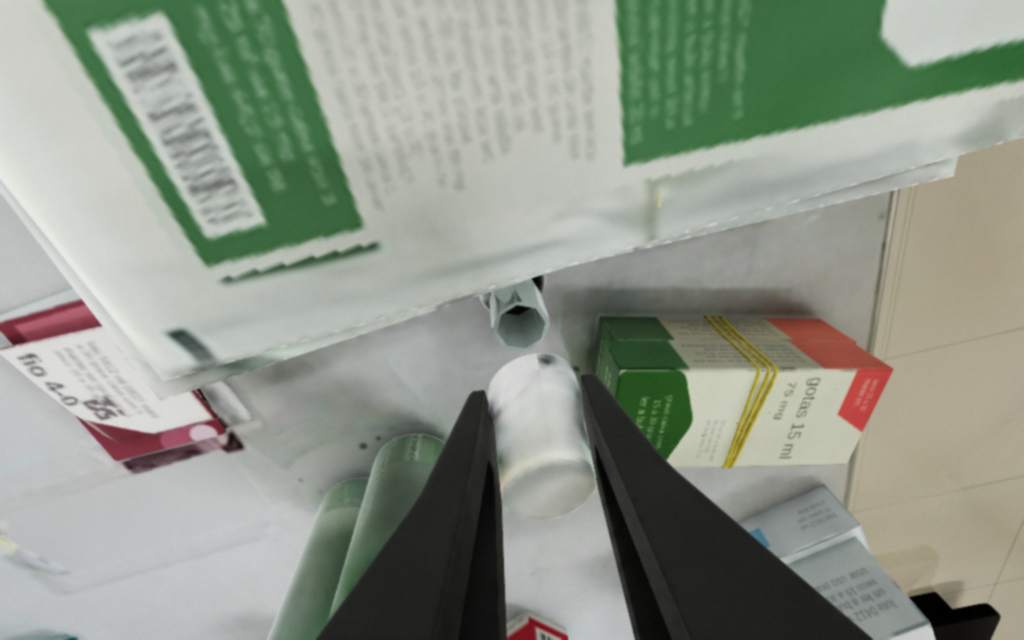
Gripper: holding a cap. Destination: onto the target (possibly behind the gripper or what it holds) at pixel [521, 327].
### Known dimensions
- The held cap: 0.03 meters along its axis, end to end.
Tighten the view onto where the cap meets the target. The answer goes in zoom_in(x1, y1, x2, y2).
zoom_in(360, 230, 690, 560)
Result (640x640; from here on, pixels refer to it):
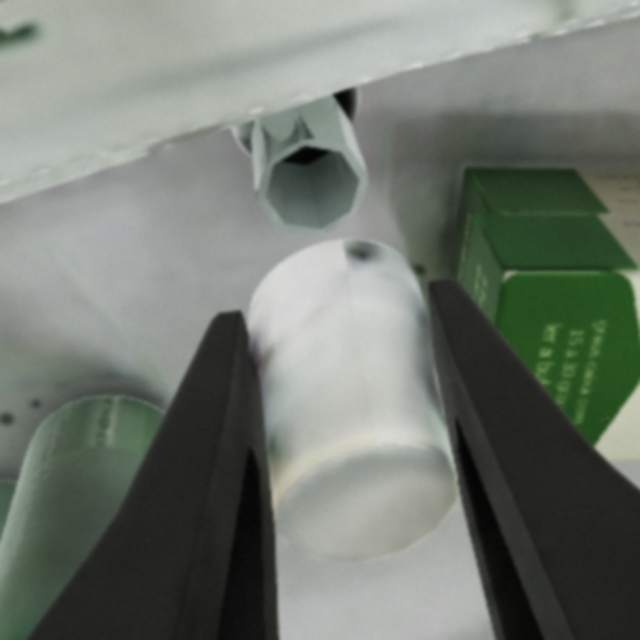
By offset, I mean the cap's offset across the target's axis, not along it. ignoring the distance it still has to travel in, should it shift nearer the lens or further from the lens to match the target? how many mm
nearer the lens, 2.0 mm
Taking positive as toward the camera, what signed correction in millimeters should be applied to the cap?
+2.0 mm
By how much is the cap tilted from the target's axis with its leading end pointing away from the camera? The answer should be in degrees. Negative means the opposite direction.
-6
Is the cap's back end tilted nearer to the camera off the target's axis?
No
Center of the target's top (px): (312, 189)
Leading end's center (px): (332, 304)
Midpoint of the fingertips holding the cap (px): (339, 327)
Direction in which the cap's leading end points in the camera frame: [-0.07, -0.53, 0.84]
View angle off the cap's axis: 41°
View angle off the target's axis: 28°
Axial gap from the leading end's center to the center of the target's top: 27.6 mm
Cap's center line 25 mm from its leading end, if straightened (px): (360, 451)
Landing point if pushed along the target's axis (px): (313, 201)
